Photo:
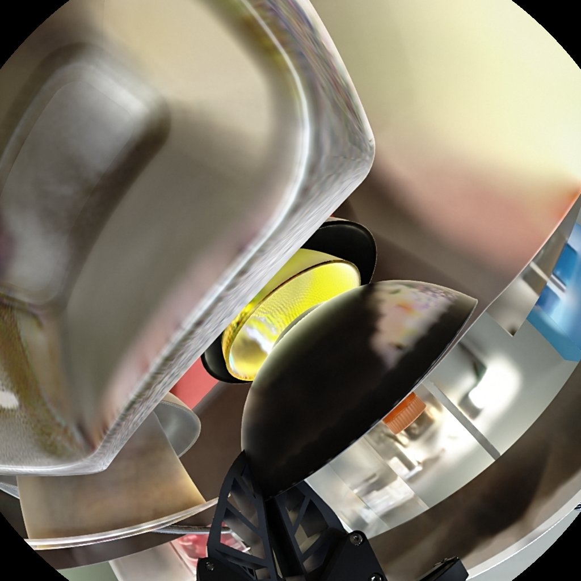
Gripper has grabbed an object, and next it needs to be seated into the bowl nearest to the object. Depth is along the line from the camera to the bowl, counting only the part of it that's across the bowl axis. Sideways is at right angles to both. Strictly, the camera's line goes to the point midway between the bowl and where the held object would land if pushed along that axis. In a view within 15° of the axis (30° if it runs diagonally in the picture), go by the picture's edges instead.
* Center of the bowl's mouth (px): [299, 328]
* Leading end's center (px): [306, 335]
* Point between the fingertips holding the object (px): [250, 444]
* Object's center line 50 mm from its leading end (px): [356, 388]
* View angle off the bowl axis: 65°
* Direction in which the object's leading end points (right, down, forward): [-0.60, -0.60, 0.54]
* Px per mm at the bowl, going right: 1.5
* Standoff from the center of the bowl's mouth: 5.3 mm
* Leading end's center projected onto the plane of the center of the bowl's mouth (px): [302, 330]
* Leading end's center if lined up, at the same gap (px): [304, 333]
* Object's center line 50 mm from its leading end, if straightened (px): [354, 389]
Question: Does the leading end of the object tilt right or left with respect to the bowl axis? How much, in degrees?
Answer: Left, 1°
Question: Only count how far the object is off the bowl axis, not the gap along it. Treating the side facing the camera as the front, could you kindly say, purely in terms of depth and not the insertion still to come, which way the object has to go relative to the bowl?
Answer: Toward the front
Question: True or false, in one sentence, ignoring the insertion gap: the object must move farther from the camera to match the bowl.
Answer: False, it must not move farther from the camera.
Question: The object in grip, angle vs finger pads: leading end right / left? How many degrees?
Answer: Left, 27°
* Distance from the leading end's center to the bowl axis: 5.6 mm
